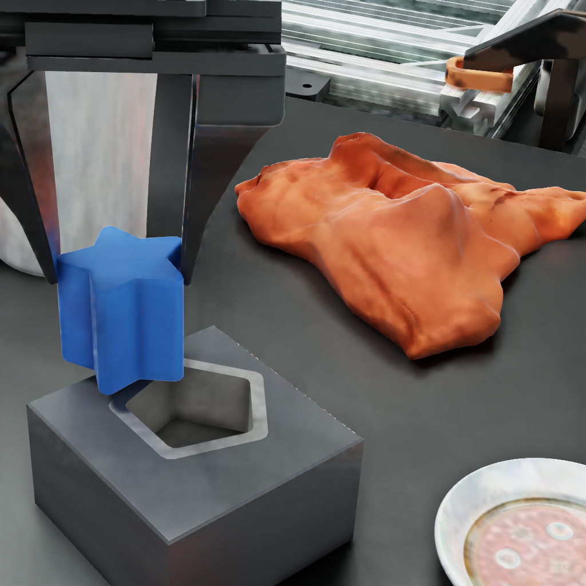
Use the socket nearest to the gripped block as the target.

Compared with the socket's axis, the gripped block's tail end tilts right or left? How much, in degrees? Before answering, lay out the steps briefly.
Lower end at x=128, y=357
30 mm back along its center line: x=126, y=283
If it were straight, that would be at x=126, y=283
The difference has a component of 0.5 px left
At about 3.08 px/mm, that's 0.5 / 3.08 = 0.2 mm
Its tail end leans asin(0.2 / 30) = 0° that way
Final answer: 0°

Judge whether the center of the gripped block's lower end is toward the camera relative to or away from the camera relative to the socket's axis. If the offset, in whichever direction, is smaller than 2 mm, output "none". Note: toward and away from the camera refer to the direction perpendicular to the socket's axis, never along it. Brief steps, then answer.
Lower end at x=128, y=357, socket at x=194, y=404
Gap along the axis ≈ 5.9 mm
Pushed straight in, it lands at x=129, y=371
Its miss has a component of 34.6 px away from the camera
Scale that way ≈ 1.82 px/mm
Offset = 34.6 / 1.82 = 19.0 mm
Final answer: away

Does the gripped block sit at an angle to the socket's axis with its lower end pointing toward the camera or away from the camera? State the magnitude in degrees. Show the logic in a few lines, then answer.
Lower end at x=128, y=357
30 mm back along its center line: x=126, y=283
If it were straight, that would be at x=126, y=283
The difference has a component of 0.6 px away from the camera
At about 1.65 px/mm, that's 0.6 / 1.65 = 0.4 mm
Its tail end leans asin(0.4 / 30) = 1° that way, so its lower end points toward the camera
Final answer: toward, 1°
